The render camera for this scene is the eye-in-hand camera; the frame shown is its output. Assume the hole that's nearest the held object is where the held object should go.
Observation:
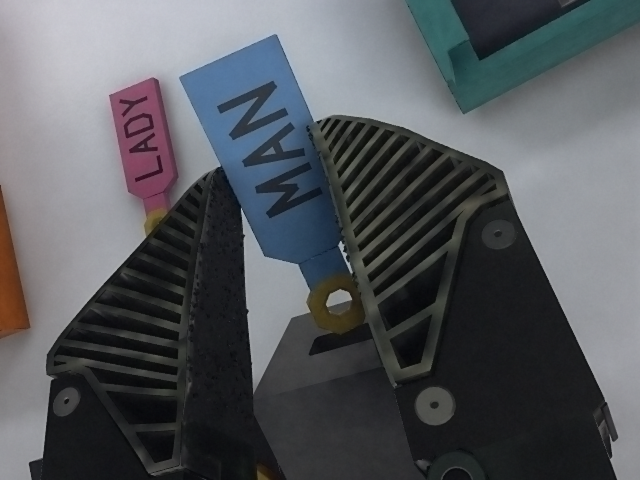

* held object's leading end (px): (350, 326)
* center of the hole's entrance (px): (347, 336)
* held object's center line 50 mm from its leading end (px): (261, 131)
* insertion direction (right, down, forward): [0.38, 0.89, 0.26]
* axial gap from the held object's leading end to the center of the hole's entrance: 0.45 cm
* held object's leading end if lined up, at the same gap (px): (340, 321)
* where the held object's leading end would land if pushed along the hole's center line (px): (357, 343)
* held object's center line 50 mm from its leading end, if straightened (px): (264, 129)
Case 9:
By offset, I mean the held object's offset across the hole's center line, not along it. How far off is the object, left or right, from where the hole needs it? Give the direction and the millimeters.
1.7 mm right
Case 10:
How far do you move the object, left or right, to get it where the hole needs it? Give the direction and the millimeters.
1.7 mm left
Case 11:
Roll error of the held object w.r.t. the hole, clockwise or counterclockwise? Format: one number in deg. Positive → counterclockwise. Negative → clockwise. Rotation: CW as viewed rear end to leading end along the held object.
22.8
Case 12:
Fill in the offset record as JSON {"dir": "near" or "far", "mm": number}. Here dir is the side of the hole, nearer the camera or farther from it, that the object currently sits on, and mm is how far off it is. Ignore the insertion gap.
{"dir": "near", "mm": 5.9}
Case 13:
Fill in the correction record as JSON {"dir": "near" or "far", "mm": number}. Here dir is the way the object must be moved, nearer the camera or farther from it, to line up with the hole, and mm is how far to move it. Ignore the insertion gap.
{"dir": "far", "mm": 5.9}
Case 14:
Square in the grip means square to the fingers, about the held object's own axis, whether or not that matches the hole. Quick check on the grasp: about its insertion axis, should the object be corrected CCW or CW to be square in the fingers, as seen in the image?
CW
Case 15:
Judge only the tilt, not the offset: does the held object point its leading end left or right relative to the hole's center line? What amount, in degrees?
right, 0.7 degrees
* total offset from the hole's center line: 0.61 cm
